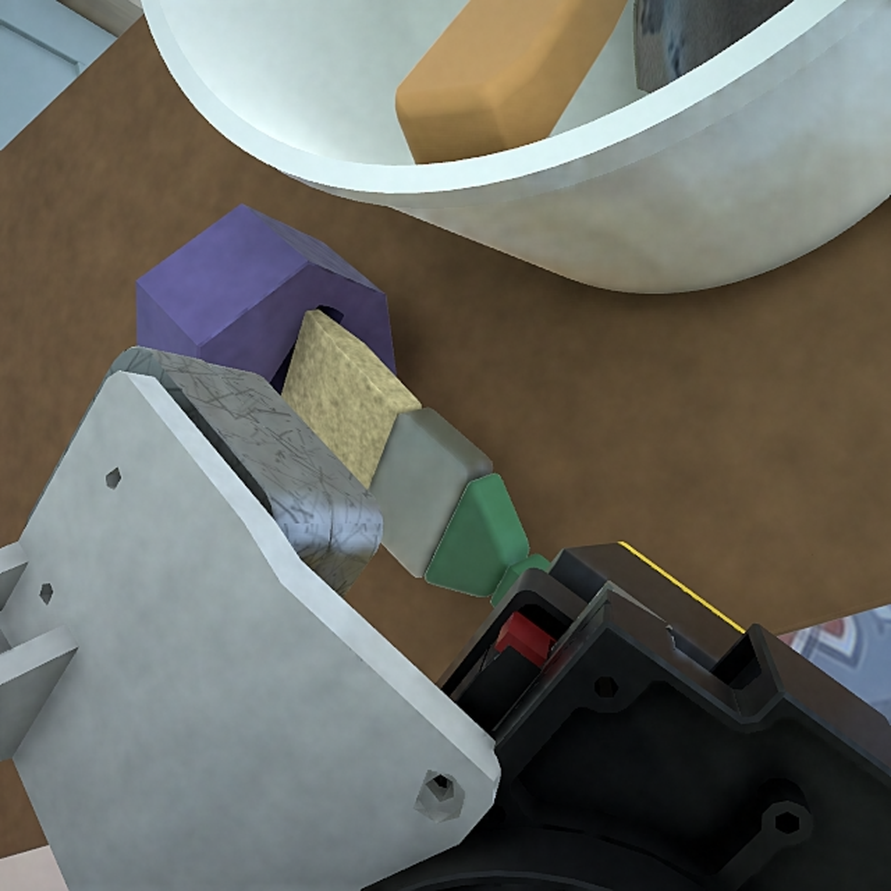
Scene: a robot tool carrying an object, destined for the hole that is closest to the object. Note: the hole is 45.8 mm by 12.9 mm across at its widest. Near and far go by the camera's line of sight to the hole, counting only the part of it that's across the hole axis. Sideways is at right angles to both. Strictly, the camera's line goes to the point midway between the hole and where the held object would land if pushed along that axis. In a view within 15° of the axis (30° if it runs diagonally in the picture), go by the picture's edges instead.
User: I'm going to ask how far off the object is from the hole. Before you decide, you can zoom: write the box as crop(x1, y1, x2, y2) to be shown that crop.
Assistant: crop(190, 160, 610, 580)
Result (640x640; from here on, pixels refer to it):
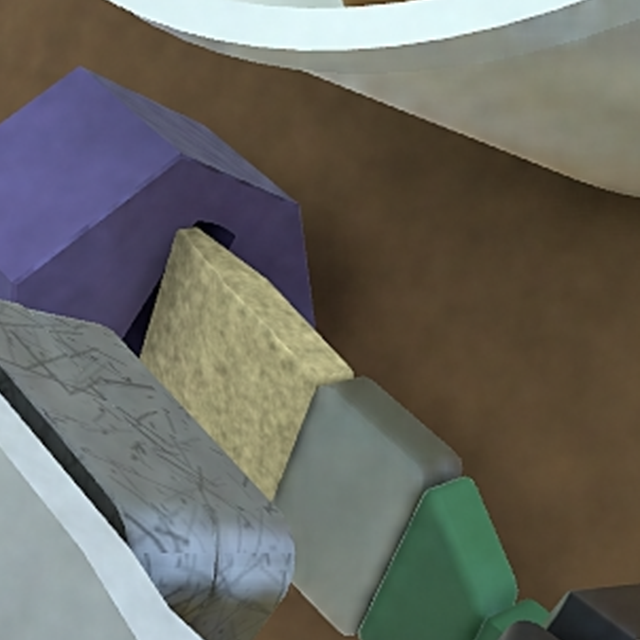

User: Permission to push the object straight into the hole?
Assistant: No. Roll the object 20 degrees clockwise, as seen from its back end. Then slide it straight in.
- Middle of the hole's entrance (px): [159, 320]
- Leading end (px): [159, 320]
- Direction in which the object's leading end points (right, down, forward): [-0.67, -0.59, 0.45]

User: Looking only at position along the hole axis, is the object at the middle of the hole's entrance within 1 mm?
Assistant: Yes
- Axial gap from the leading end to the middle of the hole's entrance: 1 mm
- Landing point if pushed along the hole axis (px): [157, 319]
